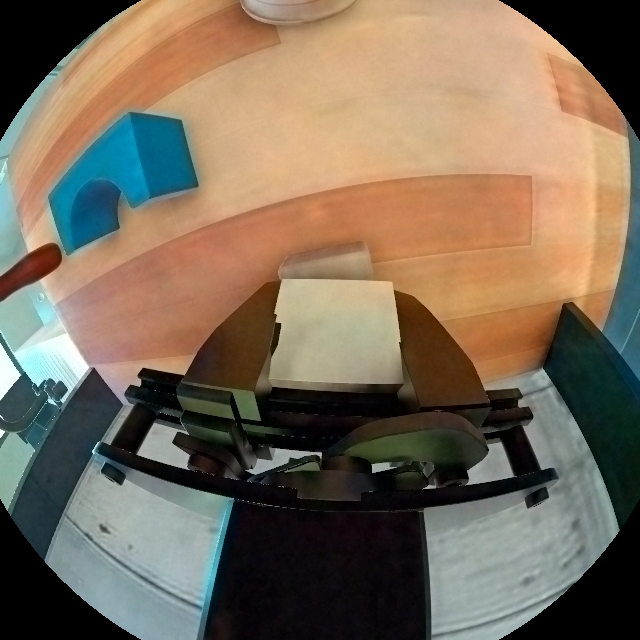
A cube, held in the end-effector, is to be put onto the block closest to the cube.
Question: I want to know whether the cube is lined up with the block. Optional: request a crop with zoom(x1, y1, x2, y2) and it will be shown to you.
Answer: zoom(250, 220, 450, 420)
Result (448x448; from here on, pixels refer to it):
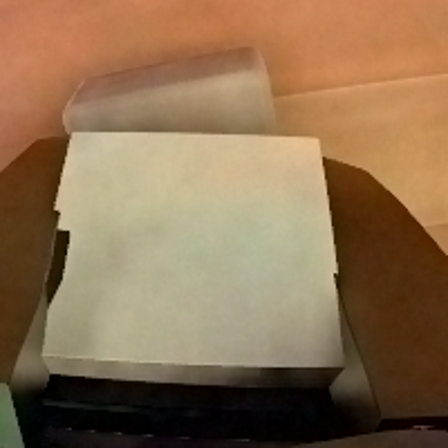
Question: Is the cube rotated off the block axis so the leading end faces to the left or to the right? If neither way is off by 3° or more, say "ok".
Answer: ok
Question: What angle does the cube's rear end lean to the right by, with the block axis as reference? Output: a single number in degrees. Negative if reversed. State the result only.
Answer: 1
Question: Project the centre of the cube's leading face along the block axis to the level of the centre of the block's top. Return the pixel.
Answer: (195, 181)
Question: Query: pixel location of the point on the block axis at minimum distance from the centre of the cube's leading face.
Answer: (179, 205)
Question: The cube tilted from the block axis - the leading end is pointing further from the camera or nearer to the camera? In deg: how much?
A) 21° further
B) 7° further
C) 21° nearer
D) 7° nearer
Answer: C
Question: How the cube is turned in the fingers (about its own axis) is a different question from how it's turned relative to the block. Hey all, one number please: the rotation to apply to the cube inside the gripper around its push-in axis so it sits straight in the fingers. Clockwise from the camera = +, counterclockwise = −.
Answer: 2°
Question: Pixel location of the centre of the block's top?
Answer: (181, 179)
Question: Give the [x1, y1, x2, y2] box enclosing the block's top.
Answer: [56, 67, 294, 271]
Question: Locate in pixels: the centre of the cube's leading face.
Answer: (194, 207)
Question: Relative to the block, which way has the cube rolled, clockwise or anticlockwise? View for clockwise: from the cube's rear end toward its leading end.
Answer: clockwise
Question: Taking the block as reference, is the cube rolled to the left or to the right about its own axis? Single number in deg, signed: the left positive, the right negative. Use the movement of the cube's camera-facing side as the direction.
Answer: -13
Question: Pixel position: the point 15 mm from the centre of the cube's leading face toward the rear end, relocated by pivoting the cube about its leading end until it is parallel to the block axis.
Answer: (190, 274)
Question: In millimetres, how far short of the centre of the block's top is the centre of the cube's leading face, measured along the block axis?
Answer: 7.3 mm
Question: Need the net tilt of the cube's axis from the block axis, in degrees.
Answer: 21
